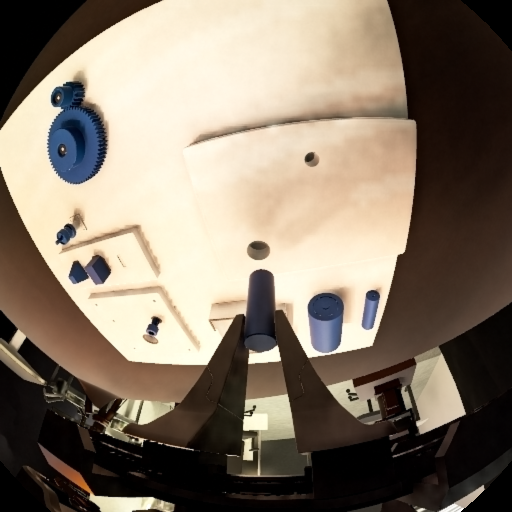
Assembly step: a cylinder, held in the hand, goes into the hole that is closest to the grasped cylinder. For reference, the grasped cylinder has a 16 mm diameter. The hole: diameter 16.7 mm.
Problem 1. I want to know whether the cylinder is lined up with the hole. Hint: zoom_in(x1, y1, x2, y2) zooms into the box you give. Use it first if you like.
zoom_in(180, 210, 340, 370)
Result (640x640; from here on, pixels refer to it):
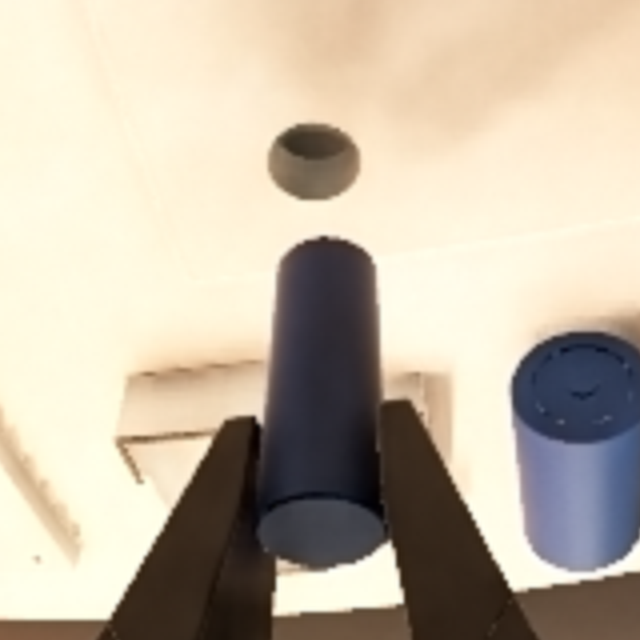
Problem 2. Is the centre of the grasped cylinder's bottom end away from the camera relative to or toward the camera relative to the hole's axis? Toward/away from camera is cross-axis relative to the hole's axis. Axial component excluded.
Away
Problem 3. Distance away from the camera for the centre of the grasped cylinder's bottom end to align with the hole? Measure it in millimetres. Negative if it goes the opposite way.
-3.5
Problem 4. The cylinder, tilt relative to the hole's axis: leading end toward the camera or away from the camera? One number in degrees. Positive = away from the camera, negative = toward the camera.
+2
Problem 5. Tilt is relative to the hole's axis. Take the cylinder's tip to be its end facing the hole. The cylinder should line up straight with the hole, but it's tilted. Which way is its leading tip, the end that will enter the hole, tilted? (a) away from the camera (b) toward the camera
a
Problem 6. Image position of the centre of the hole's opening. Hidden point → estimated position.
[314, 163]
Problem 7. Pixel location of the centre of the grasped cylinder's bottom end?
[327, 275]
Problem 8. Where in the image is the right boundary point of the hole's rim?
[361, 163]
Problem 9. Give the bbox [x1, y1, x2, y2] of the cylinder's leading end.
[276, 234, 377, 312]
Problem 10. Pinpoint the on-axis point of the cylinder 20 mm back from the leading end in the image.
[325, 364]
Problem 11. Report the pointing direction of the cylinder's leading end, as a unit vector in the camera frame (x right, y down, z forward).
[0.03, -0.55, 0.83]
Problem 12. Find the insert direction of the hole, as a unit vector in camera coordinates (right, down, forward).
[0.02, -0.58, 0.81]
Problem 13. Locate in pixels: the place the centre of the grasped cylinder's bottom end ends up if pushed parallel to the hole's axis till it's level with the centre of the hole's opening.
[327, 179]
